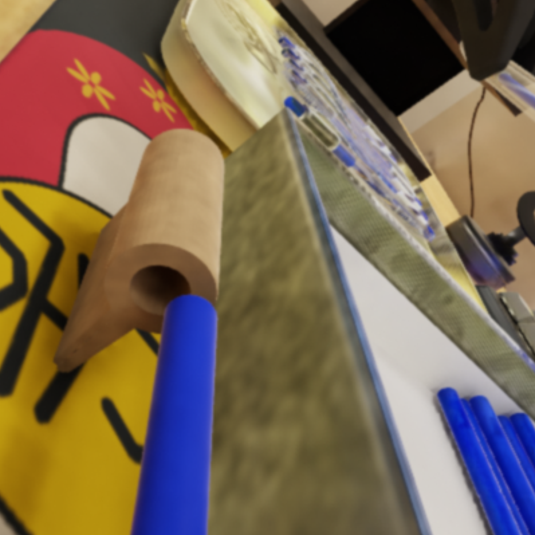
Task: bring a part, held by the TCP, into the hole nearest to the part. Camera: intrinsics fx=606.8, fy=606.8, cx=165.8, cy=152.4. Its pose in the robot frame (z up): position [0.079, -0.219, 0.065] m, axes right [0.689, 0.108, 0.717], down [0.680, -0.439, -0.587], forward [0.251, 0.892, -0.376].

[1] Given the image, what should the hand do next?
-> Tilt the part's rear end 3° toward the camera, pivoting on its leading end. Shift the part 4.3 mm left. Then push it straight in.
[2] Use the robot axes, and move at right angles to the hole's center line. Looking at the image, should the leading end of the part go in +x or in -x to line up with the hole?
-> -x
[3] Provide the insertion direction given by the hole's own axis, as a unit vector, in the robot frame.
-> [0.00, 1.00, 0.00]
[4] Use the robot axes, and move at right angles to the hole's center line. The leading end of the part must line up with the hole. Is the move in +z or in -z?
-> -z
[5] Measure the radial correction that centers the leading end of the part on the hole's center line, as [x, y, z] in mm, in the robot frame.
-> [-3.2, 0.0, -2.9]
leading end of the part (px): (190, 313)
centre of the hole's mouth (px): (159, 290)
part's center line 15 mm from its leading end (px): (180, 417)
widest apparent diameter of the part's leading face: 53 px
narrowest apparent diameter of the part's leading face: 39 px
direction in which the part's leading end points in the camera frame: [0.11, -0.48, 0.87]
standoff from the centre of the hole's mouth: 3.6 mm
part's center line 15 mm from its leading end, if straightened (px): (180, 412)
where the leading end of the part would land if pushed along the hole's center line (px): (192, 294)
